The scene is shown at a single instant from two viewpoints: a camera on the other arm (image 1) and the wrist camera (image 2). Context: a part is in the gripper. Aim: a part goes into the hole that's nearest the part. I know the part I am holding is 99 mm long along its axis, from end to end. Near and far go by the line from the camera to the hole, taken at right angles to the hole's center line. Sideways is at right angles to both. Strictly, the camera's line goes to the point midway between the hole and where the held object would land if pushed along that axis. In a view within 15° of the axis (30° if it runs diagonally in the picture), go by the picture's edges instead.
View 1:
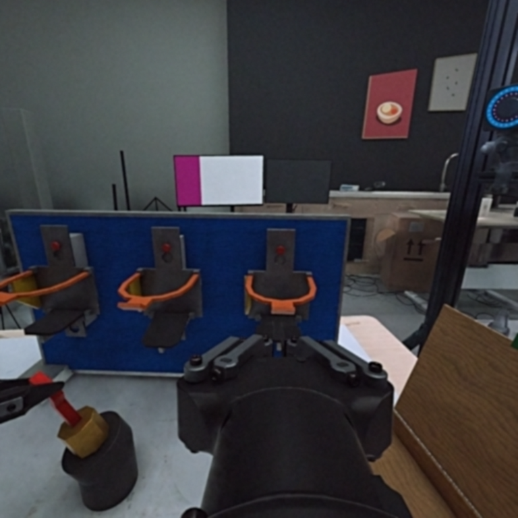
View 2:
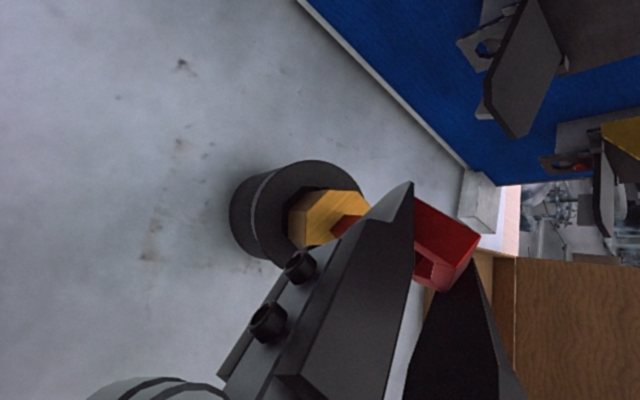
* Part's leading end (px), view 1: (92, 439)
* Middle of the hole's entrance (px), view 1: (91, 439)
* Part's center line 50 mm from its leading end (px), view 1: (65, 409)
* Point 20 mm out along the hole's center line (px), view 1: (80, 429)
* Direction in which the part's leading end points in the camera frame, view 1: [0.27, 0.86, 0.42]
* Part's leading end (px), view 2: (318, 224)
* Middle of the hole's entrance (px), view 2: (314, 218)
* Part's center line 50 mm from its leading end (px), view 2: (363, 232)
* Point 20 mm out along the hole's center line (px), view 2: (325, 222)
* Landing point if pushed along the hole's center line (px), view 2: (317, 224)
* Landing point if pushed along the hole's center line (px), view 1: (93, 440)
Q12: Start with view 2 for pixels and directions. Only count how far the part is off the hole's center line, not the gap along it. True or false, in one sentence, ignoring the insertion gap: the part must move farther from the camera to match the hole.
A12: False, it must not move farther from the camera.
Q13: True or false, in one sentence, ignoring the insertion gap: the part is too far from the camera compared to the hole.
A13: True, it is too far from the camera.
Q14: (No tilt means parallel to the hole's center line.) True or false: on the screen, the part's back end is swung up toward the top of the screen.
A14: True
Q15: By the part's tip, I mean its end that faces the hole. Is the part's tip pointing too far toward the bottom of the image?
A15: Yes
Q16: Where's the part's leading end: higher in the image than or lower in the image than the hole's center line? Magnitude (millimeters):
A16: Lower, 1.9 mm
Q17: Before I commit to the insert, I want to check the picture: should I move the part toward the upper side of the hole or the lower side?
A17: Move it toward the upper side in the picture.
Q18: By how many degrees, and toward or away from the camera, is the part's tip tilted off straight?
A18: 2 degrees, toward the camera.
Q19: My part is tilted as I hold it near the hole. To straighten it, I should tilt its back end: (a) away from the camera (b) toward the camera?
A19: b
